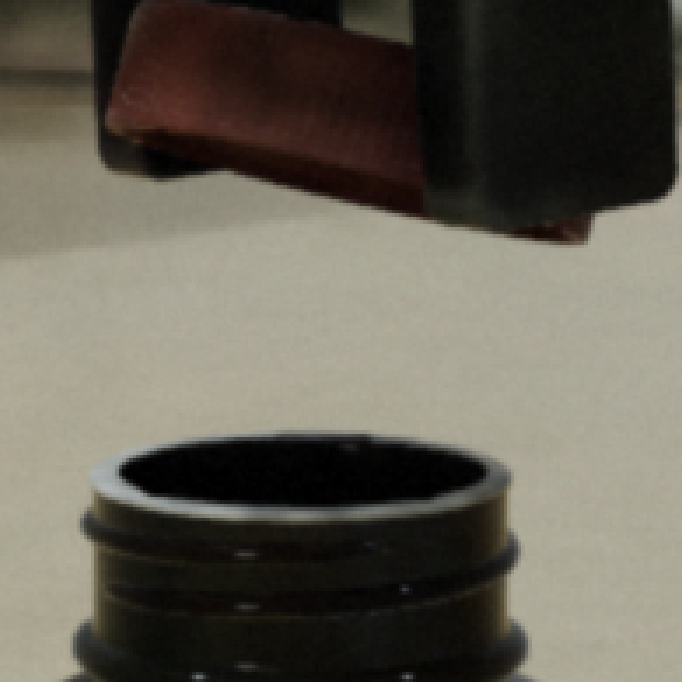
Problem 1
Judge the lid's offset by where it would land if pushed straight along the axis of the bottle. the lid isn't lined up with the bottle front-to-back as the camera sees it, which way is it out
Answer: back, away from the camera

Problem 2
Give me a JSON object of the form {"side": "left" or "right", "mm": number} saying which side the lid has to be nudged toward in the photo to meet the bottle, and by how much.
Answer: {"side": "left", "mm": 4}

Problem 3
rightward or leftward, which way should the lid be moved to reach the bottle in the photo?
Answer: leftward

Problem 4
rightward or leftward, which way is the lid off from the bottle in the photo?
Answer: rightward

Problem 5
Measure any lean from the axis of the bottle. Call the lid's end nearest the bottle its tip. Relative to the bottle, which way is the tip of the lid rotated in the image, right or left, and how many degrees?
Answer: Left, 14 degrees

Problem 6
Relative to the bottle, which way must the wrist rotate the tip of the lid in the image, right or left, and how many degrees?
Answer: Right, 14 degrees

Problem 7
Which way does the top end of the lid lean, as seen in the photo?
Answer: Right

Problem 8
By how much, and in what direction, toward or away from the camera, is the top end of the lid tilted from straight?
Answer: 14° away from the camera

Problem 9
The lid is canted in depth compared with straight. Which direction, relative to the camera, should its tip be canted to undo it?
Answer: Away from the camera

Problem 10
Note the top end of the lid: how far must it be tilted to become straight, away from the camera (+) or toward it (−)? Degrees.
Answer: -14°
